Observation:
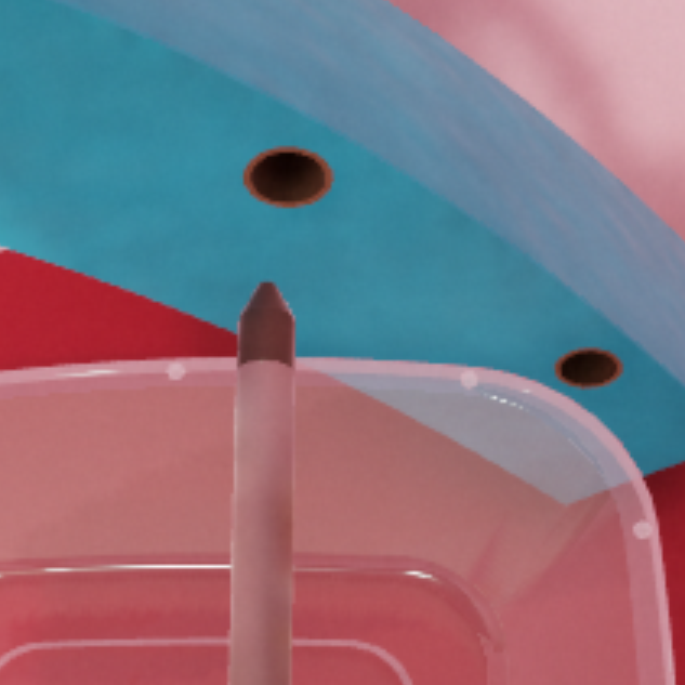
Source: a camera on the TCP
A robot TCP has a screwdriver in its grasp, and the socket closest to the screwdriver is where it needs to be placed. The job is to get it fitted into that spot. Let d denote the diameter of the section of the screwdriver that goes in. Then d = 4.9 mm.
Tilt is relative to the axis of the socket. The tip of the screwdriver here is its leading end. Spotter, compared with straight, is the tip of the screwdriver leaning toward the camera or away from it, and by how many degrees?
Toward the camera, 10°

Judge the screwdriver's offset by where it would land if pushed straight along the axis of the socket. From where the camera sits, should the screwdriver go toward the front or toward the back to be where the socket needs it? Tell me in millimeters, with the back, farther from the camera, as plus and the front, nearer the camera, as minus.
+6.6 mm

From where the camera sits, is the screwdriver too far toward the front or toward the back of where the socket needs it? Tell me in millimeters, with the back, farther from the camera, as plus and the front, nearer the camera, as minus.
-6.6 mm

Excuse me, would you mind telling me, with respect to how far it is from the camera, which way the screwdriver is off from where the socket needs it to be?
Too near the camera

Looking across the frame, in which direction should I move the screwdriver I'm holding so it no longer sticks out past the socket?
To the right.

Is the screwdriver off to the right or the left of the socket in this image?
The left

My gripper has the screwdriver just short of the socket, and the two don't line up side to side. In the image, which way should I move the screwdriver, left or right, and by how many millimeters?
Right, 1.9 mm
